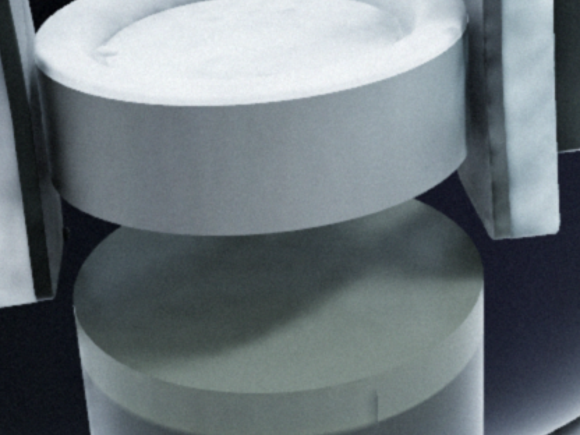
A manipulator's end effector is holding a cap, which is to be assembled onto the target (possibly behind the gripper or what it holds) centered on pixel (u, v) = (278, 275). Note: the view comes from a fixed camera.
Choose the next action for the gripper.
Swing the cap's top 5° towards the camera, pivoting on its bottom. Shift the cap 1 mm right and 3 mm towards the camera. Then push it straight on.
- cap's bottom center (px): (260, 147)
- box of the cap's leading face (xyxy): [50, 74, 469, 235]
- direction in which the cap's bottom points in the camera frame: [0.06, 0.90, 0.44]
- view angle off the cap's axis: 68°
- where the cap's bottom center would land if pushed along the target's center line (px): (270, 262)
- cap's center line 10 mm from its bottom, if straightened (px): (253, 52)
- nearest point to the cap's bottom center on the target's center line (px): (269, 159)
